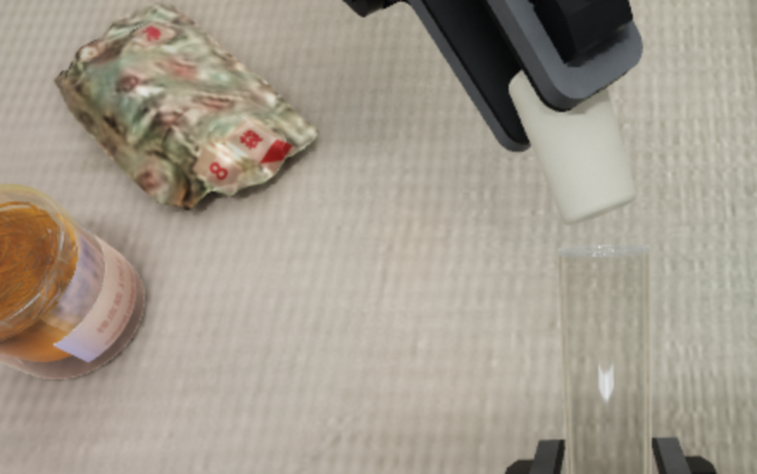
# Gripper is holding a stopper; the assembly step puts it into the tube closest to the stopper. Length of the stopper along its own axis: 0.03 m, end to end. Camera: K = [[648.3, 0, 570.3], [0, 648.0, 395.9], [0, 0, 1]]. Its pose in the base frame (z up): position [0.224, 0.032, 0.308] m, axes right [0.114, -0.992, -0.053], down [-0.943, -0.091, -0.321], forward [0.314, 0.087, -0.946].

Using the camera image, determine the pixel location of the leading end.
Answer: (601, 213)
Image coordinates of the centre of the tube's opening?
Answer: (603, 247)
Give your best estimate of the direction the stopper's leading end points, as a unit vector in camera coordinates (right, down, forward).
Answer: [0.34, 0.92, 0.18]
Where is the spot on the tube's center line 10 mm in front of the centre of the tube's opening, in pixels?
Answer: (602, 198)
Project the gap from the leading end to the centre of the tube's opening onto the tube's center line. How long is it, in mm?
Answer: 7 mm
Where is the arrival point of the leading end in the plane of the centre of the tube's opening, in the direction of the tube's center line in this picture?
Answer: (602, 247)
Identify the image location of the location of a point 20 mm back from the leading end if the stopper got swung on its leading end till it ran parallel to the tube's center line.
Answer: (598, 110)
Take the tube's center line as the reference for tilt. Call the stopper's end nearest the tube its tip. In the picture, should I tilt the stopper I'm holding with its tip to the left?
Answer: Yes
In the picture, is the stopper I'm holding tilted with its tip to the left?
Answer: No
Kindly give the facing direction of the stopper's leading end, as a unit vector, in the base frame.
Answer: [-0.77, -0.41, -0.48]
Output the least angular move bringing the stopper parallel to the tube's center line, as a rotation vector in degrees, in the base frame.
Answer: [11, -3, -15]
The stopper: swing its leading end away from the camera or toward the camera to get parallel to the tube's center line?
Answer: away
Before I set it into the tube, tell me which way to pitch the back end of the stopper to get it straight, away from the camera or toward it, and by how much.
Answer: Toward the camera by 5°
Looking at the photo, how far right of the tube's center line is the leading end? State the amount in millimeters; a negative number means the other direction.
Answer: 0
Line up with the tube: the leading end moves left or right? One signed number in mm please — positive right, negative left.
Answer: 0
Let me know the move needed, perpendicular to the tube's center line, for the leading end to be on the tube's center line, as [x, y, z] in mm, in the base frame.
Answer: [0.4, -0.2, -0.6]
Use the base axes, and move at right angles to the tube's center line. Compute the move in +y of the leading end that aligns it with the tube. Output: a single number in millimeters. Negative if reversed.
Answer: 0
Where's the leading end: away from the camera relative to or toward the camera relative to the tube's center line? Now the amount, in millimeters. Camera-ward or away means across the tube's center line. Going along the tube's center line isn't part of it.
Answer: Unclear from this view: somewhere between 6 mm toward and 17 mm away. A closer look or another angle would help.
